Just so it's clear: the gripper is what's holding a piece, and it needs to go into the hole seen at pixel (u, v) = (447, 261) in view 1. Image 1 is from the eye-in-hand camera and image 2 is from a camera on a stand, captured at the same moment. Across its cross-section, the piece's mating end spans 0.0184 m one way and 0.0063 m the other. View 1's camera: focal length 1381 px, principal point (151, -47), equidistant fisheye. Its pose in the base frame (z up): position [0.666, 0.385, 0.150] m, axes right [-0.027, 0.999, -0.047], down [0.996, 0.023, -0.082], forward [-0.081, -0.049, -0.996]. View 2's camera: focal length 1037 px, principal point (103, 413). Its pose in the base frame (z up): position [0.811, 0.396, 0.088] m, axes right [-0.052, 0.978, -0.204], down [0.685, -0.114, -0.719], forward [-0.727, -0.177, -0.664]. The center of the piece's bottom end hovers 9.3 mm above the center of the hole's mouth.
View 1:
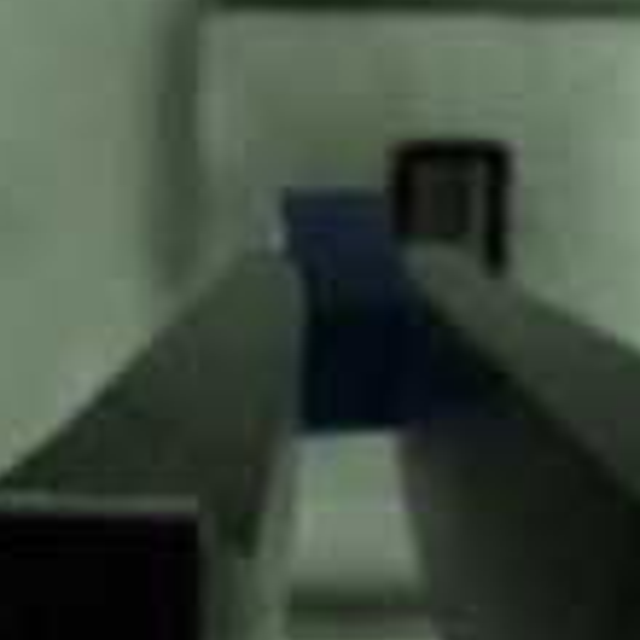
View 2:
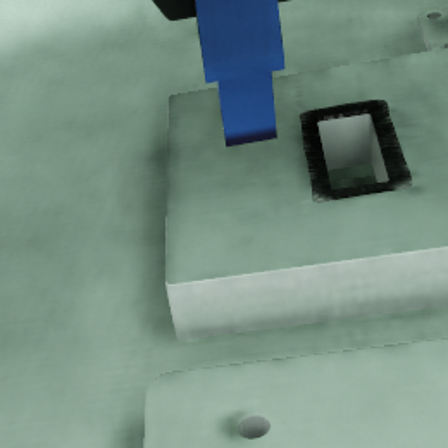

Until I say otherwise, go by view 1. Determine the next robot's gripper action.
Swing the piece's back end 6 degrees toward the top of the picture, pivoting on its leading end. Twist it 3 degrees clockwise, as seen from its back end. Shift the piece 13.3 mm to the right. Then slide it straight in.
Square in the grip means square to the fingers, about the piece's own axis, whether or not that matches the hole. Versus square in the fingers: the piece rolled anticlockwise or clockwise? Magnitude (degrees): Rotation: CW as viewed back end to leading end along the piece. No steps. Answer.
anticlockwise, 1 degree
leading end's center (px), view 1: (320, 277)
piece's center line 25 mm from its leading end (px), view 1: (349, 364)
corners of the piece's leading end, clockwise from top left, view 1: (285, 180), (354, 178), (354, 371), (286, 373)
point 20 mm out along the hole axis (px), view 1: (486, 293)
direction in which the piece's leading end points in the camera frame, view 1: [0.03, -0.03, 1.00]
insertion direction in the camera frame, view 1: [0.05, 0.08, 1.00]
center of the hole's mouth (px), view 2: (351, 147)
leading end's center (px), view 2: (243, 101)
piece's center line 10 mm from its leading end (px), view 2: (236, 30)
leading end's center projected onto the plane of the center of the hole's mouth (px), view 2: (251, 164)
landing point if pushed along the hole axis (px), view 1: (313, 263)
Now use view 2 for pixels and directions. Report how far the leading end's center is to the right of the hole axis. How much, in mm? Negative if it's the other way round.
-13.3
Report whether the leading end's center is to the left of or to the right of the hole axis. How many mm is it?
left, 13.3 mm
